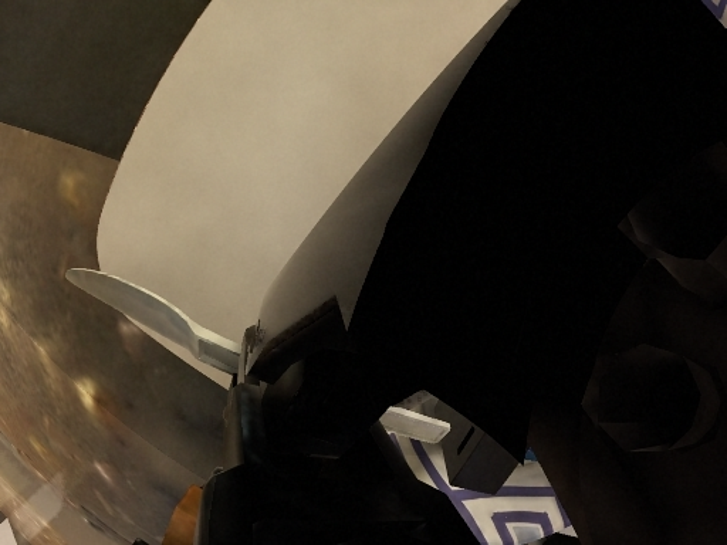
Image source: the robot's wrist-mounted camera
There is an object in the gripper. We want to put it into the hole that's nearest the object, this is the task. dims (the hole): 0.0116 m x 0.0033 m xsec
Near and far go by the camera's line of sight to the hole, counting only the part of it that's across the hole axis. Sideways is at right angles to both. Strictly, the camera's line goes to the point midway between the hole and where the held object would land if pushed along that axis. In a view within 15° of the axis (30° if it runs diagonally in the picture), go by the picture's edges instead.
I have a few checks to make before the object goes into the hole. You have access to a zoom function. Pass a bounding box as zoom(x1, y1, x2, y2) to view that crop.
zoom(330, 340, 520, 530)
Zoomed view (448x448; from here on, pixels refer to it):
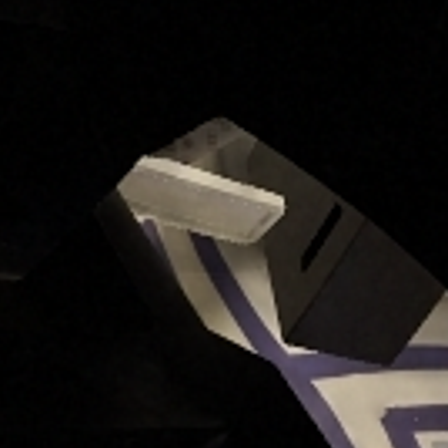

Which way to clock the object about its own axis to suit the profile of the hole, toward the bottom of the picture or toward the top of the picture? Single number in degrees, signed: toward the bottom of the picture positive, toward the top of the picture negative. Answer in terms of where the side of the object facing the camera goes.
-23

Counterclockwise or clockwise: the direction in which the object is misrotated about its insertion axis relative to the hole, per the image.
clockwise

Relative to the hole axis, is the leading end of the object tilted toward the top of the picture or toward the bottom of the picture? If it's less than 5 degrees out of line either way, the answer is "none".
none

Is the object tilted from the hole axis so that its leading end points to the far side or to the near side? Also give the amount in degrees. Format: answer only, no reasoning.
near side, 1 degree

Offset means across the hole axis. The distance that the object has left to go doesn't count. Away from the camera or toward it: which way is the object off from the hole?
toward

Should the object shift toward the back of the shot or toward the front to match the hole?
Toward the back

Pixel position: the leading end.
[269, 221]

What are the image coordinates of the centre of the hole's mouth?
[320, 237]

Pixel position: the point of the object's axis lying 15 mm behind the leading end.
[161, 188]

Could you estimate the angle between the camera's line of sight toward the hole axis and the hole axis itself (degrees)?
65 degrees

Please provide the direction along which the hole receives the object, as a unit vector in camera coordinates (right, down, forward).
[0.93, 0.37, 0.01]

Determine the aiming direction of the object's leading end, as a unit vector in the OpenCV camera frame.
[0.93, 0.36, 0.00]

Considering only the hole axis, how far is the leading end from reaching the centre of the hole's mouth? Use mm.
11 mm

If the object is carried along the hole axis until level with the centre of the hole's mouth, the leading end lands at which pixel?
[342, 242]

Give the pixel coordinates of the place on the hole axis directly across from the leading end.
[251, 217]

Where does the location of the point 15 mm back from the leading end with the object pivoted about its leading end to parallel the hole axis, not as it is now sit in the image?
[161, 187]
